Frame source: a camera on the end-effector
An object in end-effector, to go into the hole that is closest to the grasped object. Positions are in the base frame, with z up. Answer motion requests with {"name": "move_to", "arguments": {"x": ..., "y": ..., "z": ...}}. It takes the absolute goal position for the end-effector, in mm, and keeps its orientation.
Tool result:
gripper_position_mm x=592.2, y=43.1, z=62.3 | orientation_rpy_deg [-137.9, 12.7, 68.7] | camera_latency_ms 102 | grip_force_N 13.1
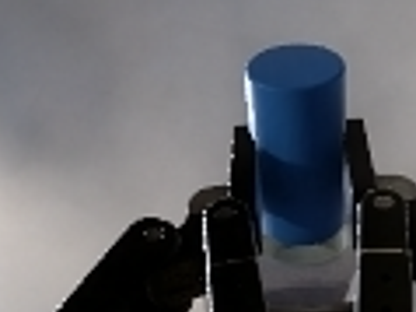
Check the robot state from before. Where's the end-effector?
x=592.2, y=43.1, z=62.3
